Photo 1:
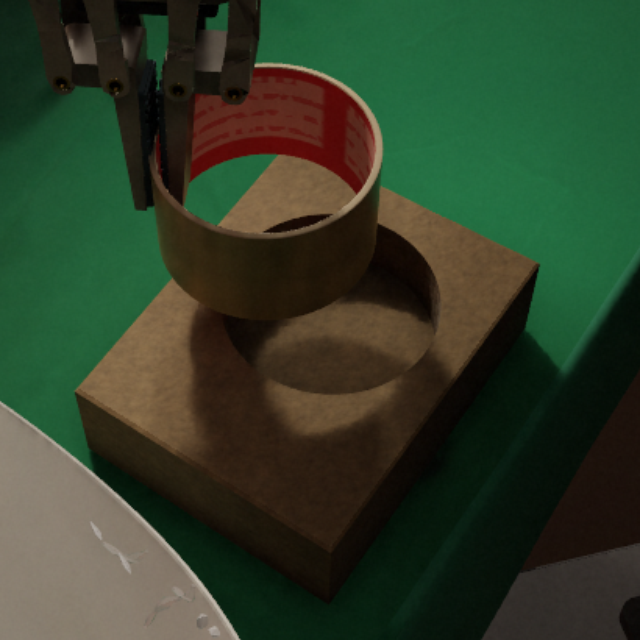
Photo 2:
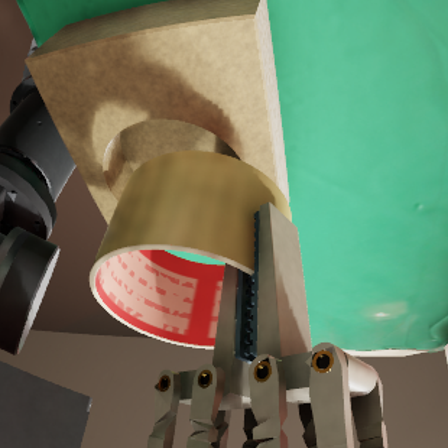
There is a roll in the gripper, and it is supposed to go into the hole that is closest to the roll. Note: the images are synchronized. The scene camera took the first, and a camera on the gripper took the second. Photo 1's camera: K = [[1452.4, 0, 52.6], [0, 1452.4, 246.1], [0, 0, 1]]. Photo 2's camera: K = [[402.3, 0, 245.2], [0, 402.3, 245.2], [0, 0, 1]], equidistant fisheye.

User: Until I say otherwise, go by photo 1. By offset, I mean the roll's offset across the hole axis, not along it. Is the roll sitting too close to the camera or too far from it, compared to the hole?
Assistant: Too far
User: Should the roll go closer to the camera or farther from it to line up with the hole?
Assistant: Closer
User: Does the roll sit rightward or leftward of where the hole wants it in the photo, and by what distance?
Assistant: Leftward, 23.7 mm
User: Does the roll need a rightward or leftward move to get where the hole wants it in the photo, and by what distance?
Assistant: Rightward, 23.7 mm
